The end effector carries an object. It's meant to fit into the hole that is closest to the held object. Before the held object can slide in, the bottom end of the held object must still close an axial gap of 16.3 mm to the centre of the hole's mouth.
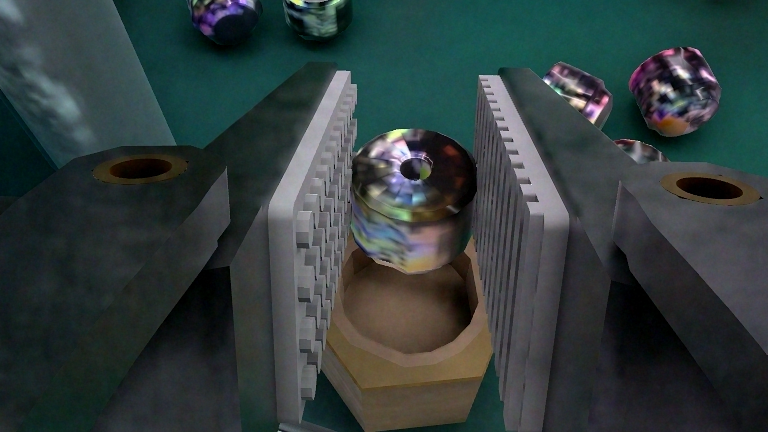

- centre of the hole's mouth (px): (409, 286)
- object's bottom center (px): (409, 241)
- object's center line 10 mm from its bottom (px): (413, 199)
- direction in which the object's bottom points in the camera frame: [-0.02, 0.65, 0.76]
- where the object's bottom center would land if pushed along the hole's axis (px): (407, 283)
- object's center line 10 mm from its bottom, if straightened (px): (411, 210)

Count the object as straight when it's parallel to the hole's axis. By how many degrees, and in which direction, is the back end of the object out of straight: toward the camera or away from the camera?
11°, away from the camera

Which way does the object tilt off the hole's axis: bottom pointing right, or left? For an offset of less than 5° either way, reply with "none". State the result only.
none

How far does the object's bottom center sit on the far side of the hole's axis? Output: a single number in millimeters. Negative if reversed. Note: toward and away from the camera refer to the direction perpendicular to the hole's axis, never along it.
0.7

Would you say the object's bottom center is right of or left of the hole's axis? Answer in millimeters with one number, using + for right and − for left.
-0.5

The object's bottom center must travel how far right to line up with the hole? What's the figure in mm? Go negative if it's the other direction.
0.5
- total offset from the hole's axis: 0.8 mm
